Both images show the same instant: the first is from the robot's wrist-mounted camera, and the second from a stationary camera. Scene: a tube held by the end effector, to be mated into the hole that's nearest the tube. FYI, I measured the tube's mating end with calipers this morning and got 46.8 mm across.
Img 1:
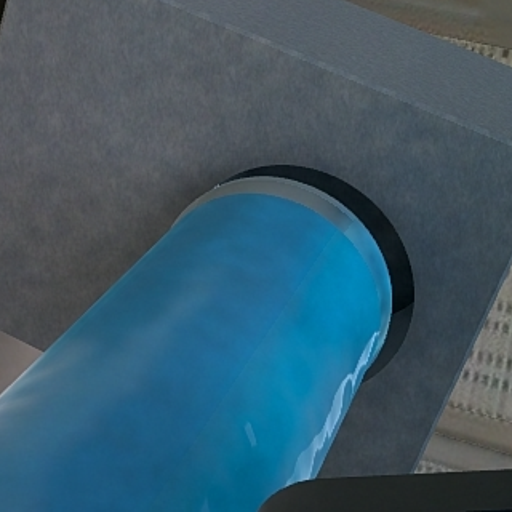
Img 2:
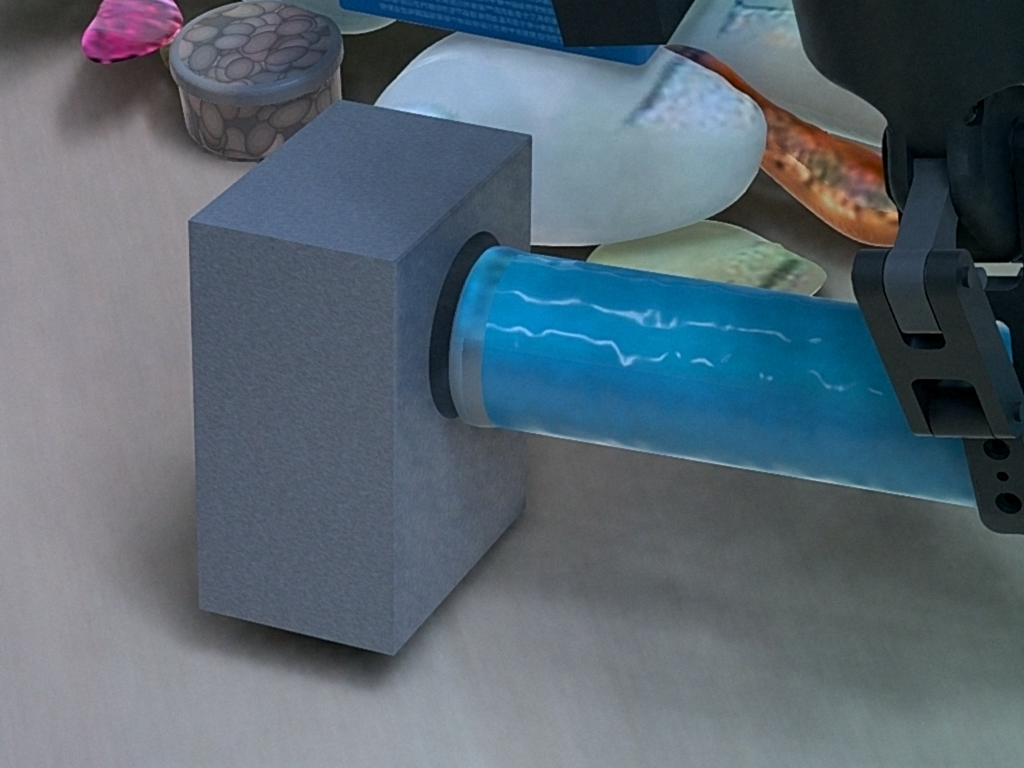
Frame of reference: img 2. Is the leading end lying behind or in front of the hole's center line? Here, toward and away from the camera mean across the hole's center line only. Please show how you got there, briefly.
Img 2: leading end at (478, 334), hole at (468, 325)
Img 1: leading end at (277, 285), hole at (291, 283)
Let g be the gap along the axis, d the offset away from img 2's camera, and s the offset downward in img 2
s ≈ 1.8 mm
In img 2 it looks 3.2 mm out along the axis: 0.93 g + 0.36 d = 3.2
In img 1 it looks 2.0 mm out along the axis: 0.46 g + 0.87 d - 0.2 s = 2.0
Solving: g = 3.0 mm, d = 1.1 mm
Answer: Behind

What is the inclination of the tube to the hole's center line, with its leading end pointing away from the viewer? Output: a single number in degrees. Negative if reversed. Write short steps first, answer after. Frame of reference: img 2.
Leading end at (478, 334)
50 mm back along its center line: (663, 363)
If it were straight, that would be at (660, 372)
The difference has a component of 1.9 px away from the viewer
At about 1.23 px/mm, that's 1.9 / 1.23 = 1.5 mm
Its tail end leans asin(1.5 / 50) = 2° that way, so its leading end points toward the viewer
Answer: -2

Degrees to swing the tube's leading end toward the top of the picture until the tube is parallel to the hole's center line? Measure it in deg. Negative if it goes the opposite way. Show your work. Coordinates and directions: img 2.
Leading end at (478, 334)
50 mm back along its center line: (663, 363)
If it were straight, that would be at (660, 372)
The difference has a component of 8.6 px toward the top of the picture
At about 3.96 px/mm, that's 8.6 / 3.96 = 2.2 mm
Its tail end leans asin(2.2 / 50) = 3° that way, so its leading end points toward the bottom of the picture
Answer: 3
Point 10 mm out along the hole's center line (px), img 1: (276, 302)
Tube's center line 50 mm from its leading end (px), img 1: (185, 414)
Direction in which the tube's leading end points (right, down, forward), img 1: [0.33, -0.34, 0.88]
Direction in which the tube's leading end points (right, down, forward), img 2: [-0.94, -0.15, 0.32]
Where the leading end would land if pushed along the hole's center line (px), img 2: (468, 332)
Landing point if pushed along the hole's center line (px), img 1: (281, 279)

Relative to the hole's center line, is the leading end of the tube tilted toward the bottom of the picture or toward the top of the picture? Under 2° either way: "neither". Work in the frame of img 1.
Up

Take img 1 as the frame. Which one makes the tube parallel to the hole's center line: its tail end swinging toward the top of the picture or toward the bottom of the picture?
Up

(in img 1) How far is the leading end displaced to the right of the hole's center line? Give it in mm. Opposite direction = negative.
-2.1

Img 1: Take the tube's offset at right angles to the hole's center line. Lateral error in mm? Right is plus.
-2.1 mm
